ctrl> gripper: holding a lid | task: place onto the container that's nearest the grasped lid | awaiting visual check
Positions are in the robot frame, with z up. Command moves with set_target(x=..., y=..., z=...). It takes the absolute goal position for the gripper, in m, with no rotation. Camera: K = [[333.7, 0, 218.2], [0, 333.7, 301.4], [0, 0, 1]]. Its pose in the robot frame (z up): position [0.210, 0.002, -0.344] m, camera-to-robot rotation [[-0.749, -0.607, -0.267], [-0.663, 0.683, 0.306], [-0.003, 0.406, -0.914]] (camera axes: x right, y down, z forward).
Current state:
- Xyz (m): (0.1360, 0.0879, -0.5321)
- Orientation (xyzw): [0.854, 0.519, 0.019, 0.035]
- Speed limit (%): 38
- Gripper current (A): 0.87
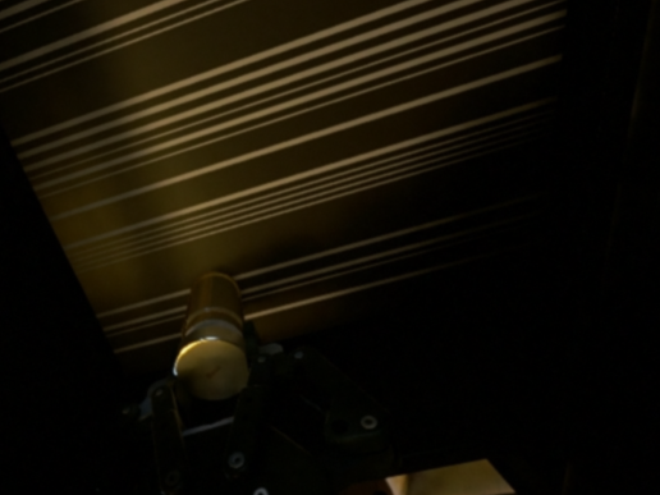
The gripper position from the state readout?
(0.1360, 0.0879, -0.5321)

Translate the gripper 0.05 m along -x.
set_target(x=0.0860, y=0.0879, z=-0.5321)
